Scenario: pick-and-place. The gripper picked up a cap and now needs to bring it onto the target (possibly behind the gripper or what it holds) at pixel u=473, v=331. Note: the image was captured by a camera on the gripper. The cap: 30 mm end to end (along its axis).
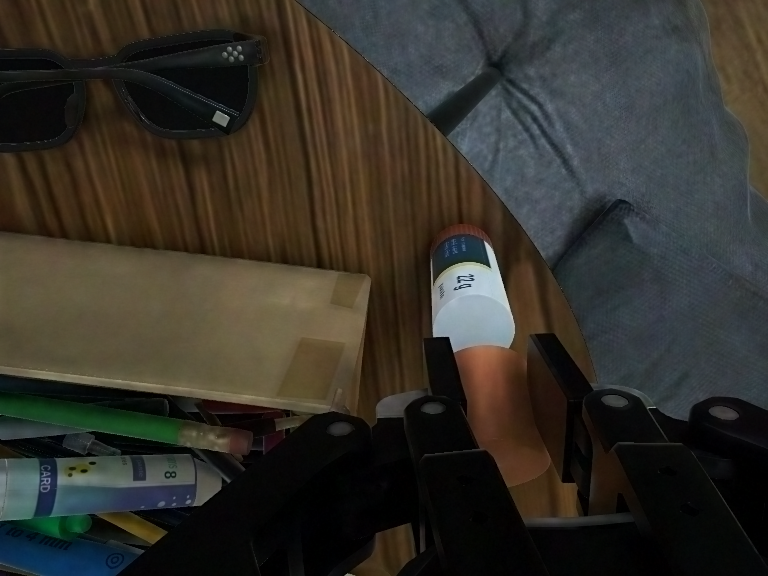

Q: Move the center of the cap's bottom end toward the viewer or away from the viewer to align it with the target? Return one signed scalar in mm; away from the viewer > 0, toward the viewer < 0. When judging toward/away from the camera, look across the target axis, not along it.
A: -0.4

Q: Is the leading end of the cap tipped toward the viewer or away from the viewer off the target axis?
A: Toward
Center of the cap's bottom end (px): (480, 375)
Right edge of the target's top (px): (515, 325)
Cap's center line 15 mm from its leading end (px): (487, 419)
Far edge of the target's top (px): (478, 366)
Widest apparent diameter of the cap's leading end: 96 px
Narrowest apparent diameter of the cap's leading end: 57 px
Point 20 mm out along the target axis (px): (478, 362)
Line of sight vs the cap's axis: 53.5°
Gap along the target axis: 26.7 mm
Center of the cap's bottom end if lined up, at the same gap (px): (480, 374)
